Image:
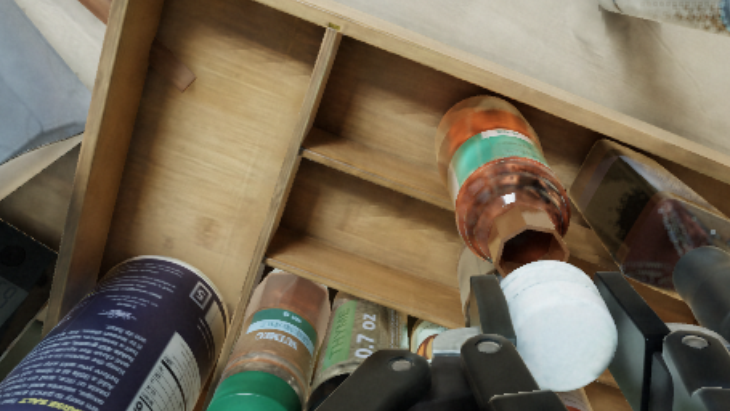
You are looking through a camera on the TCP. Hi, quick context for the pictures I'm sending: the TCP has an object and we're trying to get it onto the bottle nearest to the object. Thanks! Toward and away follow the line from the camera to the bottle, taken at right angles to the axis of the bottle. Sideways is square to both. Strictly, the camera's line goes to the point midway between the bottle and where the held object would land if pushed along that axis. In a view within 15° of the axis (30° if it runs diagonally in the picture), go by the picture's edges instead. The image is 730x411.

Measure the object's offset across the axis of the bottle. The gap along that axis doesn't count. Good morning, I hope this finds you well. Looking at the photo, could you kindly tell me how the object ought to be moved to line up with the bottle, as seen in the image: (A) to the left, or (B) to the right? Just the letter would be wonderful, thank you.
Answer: B
